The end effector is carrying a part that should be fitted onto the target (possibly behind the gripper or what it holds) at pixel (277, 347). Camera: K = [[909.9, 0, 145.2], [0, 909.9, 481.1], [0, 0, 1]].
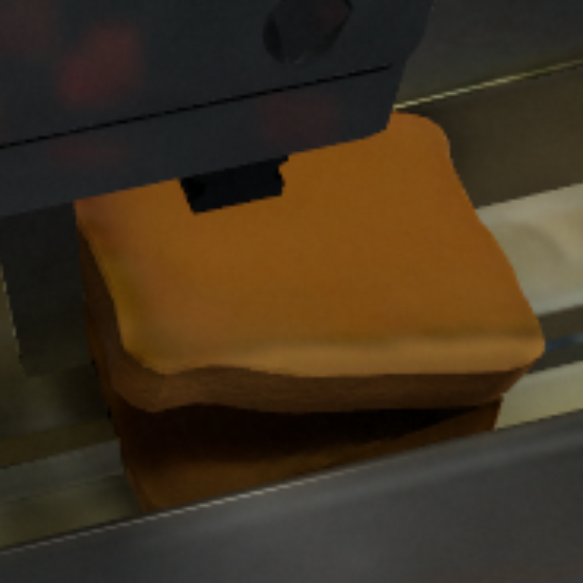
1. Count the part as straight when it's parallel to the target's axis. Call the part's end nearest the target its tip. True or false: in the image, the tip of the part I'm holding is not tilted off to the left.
False

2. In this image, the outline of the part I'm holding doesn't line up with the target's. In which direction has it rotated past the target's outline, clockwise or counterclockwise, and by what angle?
Clockwise, 5°.

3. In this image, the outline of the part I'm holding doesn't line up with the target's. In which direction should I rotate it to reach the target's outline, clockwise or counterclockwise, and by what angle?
Counterclockwise, 5°.

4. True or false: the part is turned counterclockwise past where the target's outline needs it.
False

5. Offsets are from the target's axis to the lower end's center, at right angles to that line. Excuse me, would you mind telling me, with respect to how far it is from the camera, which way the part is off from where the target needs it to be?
Too far from the camera

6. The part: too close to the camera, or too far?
Too far

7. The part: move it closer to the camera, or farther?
Closer
